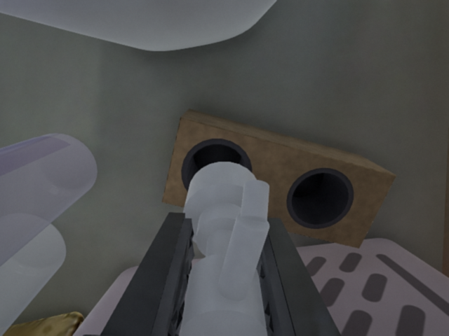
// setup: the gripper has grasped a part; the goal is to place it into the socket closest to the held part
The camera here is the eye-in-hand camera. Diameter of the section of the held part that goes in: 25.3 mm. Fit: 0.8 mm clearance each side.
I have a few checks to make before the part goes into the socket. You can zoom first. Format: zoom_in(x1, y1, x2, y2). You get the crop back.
zoom_in(120, 40, 390, 310)
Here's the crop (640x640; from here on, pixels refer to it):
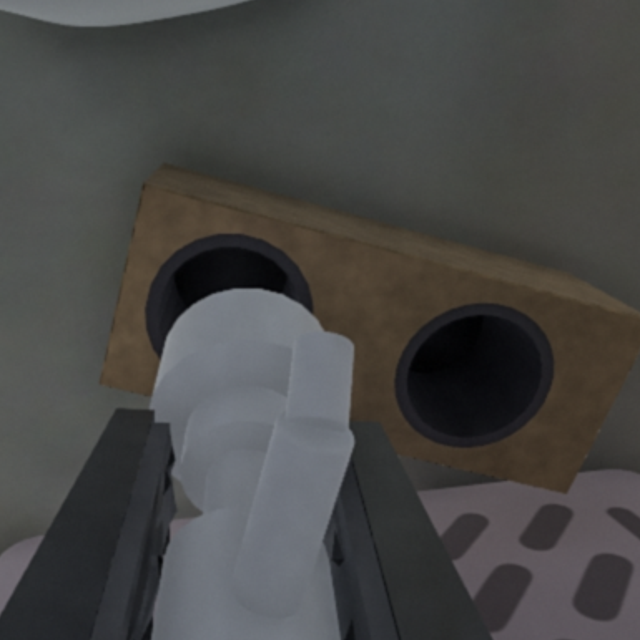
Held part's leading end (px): (246, 363)
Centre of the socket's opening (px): (229, 316)
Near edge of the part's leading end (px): (247, 285)
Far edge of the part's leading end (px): (246, 434)
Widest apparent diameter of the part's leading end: 169 px
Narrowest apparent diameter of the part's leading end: 148 px
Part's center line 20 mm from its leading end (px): (248, 445)
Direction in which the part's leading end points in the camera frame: [-0.01, -0.40, 0.92]
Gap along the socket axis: 26.1 mm
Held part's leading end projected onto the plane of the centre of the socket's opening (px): (244, 306)
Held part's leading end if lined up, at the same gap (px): (227, 376)

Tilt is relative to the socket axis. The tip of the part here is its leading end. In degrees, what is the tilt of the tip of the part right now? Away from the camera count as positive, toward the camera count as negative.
-5°

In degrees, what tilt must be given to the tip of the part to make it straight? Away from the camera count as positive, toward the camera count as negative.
+5°

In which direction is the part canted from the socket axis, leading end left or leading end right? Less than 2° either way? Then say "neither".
neither

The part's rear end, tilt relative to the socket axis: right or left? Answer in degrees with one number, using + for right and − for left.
0

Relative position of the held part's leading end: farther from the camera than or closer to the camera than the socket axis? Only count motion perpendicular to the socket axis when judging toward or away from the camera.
Closer

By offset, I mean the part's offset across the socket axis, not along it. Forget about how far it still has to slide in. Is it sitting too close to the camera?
Yes

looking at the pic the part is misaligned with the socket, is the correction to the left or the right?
to the left

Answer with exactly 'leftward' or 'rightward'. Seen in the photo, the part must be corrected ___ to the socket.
leftward
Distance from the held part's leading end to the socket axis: 3.5 mm
